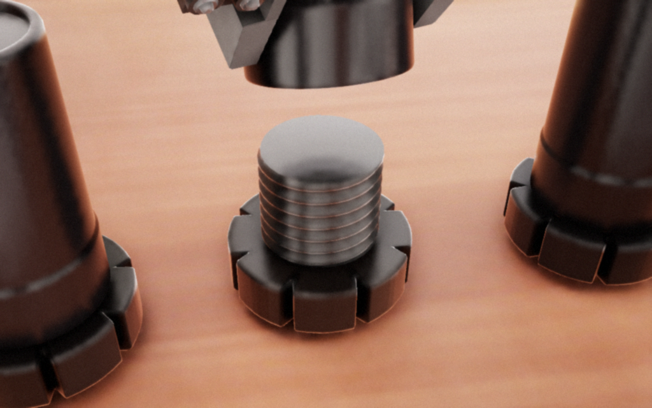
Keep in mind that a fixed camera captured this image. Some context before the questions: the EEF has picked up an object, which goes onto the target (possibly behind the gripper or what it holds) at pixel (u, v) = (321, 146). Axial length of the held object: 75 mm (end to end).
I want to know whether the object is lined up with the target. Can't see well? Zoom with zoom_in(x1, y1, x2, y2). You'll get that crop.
zoom_in(200, 0, 540, 340)
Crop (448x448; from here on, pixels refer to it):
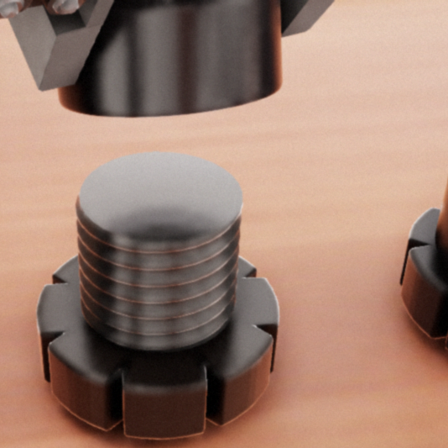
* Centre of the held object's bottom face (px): (170, 92)
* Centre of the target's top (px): (160, 193)
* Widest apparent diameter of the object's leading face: 223 px
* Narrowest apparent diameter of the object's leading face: 44 px
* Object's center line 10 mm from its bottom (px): (166, 40)
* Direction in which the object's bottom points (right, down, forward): [0.08, 0.93, 0.37]
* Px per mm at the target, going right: 4.7
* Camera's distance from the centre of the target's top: 19.8 cm
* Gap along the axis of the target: 24.6 mm
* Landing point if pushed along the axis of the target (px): (169, 199)

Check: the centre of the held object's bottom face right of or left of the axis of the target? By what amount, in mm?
1.8 mm right

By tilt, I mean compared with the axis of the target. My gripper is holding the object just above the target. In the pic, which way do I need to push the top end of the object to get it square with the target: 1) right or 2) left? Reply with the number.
1

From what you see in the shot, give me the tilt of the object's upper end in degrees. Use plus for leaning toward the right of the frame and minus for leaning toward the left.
-5°

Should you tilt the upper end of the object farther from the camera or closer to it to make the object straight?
closer

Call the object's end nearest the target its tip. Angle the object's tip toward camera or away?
away

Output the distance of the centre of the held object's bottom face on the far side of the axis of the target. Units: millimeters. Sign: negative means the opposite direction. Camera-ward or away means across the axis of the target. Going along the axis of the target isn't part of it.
-2.3
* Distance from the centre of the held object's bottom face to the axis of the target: 2.9 mm
